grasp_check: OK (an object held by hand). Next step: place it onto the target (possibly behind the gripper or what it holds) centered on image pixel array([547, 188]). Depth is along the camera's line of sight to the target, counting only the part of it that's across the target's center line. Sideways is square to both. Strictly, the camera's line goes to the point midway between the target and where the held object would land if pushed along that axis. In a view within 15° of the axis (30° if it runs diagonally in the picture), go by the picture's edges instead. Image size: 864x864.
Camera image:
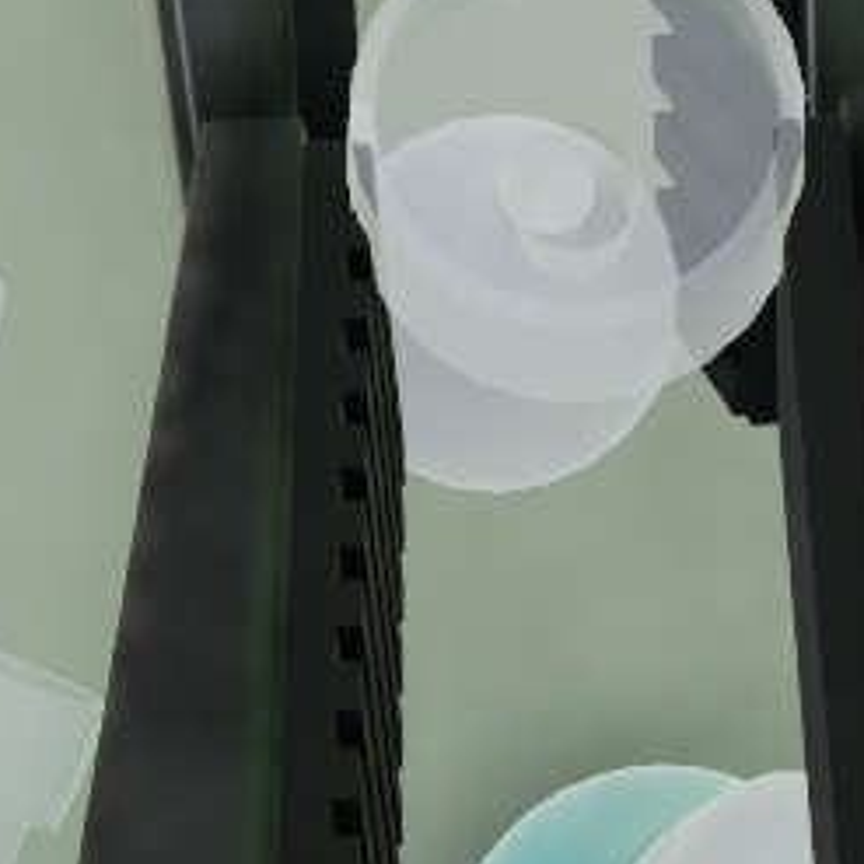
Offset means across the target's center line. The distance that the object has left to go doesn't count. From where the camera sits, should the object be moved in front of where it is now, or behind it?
behind
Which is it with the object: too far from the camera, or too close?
Too close to the camera, 3.6 mm.
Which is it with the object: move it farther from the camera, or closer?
Move it farther from the camera, 3.6 mm.
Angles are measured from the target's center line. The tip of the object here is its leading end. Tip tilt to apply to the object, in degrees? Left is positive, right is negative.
+7°
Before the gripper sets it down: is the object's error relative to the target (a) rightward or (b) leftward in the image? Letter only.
a
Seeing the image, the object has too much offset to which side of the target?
The right
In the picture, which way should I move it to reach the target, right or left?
left
